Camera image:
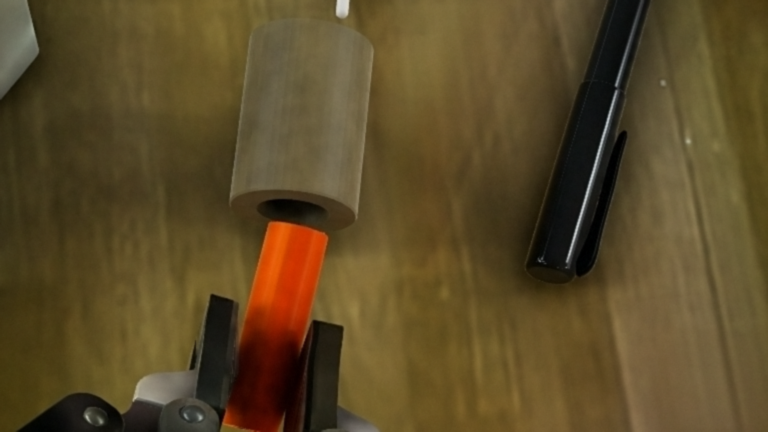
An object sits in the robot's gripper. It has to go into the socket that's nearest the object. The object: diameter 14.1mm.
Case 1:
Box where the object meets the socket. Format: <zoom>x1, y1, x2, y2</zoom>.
<zoom>120, 132, 420, 432</zoom>
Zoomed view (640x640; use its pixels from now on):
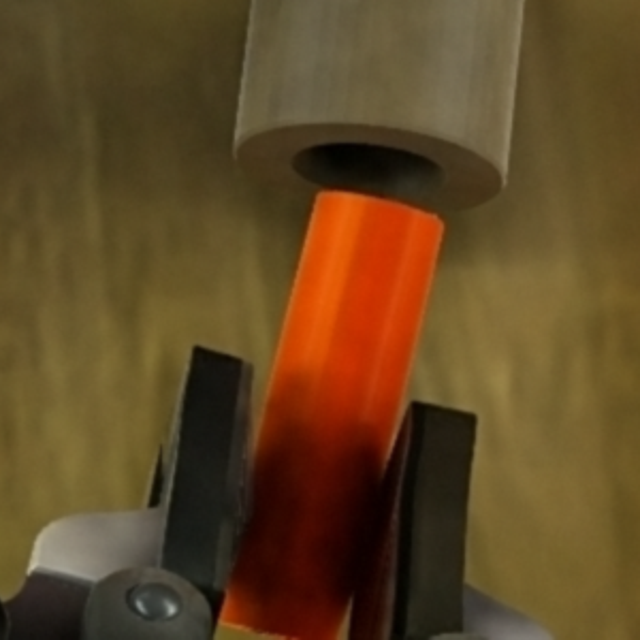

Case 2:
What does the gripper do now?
Swing the object's back end 7° right and 10° to the near side, pivoting on its leading end. Shift the object 1.7 mm left and 3.1 mm to the far side. Then slide it straight in.

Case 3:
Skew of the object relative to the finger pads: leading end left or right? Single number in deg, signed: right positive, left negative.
1

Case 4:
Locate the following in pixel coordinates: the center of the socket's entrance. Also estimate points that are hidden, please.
[369, 170]

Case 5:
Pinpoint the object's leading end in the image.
[381, 207]

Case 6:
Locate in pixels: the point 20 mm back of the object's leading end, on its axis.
[337, 388]

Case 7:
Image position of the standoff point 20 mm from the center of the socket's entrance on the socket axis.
[349, 346]

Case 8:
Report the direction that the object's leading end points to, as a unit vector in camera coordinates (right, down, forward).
[0.23, -0.96, 0.16]

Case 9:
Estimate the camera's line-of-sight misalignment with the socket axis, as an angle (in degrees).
71

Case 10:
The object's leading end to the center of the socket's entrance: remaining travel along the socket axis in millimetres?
5.1 mm

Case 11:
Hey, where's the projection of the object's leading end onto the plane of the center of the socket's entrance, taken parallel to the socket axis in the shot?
[386, 163]

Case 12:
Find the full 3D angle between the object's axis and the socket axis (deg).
13

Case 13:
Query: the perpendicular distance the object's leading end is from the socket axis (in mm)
3.5
